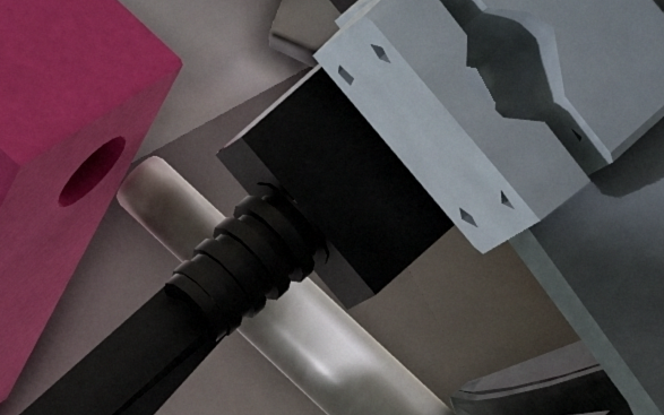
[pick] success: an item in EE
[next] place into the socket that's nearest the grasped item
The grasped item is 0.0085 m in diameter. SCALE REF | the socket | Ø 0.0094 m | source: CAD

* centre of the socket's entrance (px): (92, 171)
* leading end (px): (135, 176)
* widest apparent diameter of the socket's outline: 94 px
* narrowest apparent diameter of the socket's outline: 25 px
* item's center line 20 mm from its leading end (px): (278, 308)
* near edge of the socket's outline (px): (82, 163)
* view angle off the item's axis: 74°
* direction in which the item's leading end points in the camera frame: [-0.70, -0.66, 0.27]
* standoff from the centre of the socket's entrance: 2 mm
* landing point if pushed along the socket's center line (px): (118, 160)
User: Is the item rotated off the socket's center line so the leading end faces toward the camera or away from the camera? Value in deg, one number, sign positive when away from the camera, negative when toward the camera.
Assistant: +1
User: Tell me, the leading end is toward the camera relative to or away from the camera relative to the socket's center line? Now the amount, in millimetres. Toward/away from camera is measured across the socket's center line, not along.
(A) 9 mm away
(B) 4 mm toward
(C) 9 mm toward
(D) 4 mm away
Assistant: D
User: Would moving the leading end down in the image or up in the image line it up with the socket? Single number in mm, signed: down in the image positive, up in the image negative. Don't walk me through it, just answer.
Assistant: +3
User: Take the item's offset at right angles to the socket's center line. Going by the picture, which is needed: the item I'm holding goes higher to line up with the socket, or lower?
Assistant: lower
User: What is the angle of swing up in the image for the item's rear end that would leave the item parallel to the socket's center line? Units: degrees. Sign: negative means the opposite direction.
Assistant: 0
